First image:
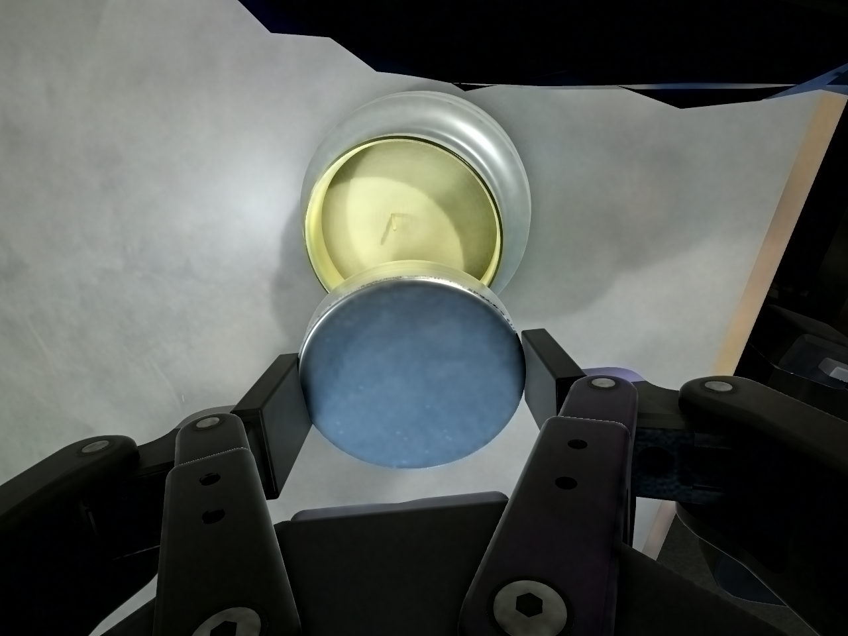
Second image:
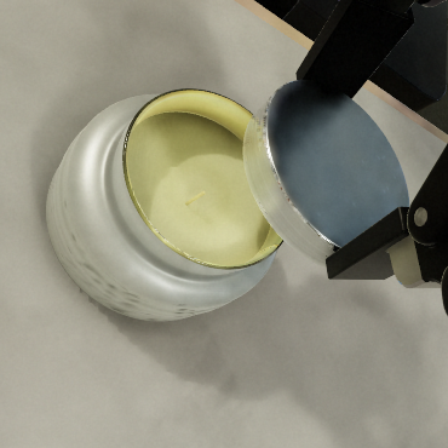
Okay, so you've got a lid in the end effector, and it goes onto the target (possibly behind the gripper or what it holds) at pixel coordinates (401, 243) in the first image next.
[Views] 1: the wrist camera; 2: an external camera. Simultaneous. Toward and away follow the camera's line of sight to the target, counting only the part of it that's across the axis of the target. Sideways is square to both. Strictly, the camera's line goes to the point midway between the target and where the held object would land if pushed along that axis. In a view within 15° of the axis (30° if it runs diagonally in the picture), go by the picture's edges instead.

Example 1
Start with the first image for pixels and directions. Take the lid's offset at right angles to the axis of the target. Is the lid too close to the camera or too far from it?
Too far
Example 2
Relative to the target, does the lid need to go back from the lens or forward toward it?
Forward toward the lens, 29.5 mm.
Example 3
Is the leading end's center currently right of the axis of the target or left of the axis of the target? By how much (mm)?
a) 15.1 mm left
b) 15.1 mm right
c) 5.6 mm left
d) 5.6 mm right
b
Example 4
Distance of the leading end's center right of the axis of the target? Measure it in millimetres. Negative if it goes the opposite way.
15.1
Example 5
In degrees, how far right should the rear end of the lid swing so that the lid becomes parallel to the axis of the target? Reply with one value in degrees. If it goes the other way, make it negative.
-9
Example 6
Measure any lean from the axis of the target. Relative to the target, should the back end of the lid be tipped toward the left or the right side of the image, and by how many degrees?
Toward the left side, 9 degrees
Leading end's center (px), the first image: (411, 360)
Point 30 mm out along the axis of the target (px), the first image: (381, 279)
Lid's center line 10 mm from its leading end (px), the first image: (412, 379)
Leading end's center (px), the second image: (322, 184)
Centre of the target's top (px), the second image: (220, 178)
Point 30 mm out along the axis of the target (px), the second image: (271, 140)
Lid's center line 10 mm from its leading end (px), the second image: (342, 170)
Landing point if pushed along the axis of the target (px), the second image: (304, 194)
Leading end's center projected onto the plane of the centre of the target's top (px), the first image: (416, 343)
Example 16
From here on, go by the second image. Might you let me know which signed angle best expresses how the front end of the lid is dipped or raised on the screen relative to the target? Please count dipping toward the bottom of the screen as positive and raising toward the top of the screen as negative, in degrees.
+6°
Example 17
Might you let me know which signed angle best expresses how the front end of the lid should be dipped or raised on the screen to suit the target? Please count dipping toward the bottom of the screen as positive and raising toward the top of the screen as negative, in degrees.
-6°
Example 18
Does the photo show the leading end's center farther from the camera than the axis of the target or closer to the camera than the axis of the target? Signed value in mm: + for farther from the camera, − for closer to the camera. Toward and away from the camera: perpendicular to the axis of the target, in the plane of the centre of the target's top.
27.3
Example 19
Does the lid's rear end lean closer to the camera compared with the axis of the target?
No
